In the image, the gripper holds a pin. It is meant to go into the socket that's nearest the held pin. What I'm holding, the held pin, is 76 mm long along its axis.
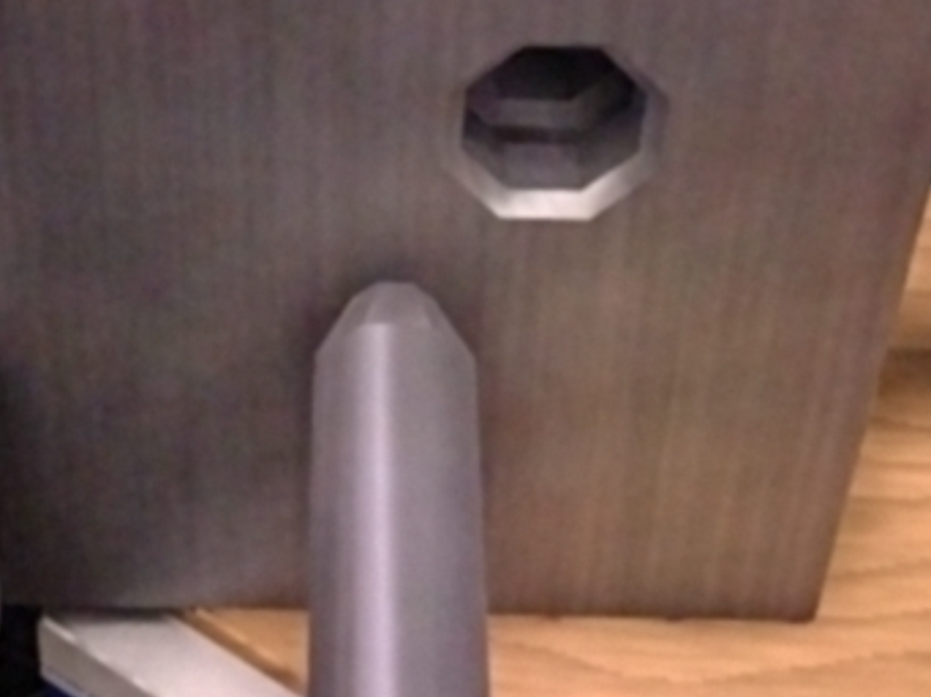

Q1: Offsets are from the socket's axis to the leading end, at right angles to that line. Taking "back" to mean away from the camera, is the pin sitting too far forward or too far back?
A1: too far back
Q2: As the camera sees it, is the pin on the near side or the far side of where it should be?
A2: the far side
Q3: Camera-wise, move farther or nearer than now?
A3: Nearer
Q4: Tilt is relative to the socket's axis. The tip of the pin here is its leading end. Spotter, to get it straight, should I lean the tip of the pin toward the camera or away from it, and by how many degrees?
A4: Away from the camera, 4°
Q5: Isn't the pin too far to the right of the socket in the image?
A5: No
